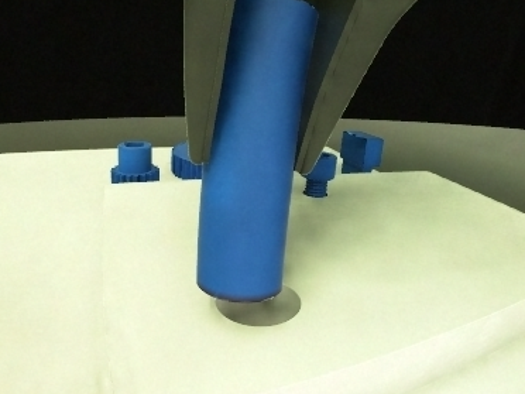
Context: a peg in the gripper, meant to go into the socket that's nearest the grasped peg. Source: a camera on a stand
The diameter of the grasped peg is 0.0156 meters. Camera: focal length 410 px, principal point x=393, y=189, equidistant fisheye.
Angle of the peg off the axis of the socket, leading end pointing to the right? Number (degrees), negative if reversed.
-3

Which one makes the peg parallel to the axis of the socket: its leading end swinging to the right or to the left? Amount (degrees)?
3° right

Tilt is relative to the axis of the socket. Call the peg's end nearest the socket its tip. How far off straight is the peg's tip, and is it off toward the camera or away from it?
10°, toward the camera

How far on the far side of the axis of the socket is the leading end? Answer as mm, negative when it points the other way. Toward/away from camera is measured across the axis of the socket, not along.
-6.0

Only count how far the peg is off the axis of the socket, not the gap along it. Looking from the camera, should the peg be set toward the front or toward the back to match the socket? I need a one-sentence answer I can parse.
It should be set toward the back.

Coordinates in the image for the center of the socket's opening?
x=258, y=300

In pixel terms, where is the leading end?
x=239, y=286

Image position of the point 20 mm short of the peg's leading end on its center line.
x=247, y=175

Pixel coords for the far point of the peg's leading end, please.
x=239, y=271

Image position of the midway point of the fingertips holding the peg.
x=244, y=150

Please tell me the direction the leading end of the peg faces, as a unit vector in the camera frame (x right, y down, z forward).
[-0.15, 0.98, 0.11]

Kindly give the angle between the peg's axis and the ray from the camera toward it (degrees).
68

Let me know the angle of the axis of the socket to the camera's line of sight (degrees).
57

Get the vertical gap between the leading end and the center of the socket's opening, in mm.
6.9

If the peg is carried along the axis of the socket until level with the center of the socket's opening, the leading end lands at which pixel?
x=239, y=316

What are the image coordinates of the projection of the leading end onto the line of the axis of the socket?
x=258, y=270
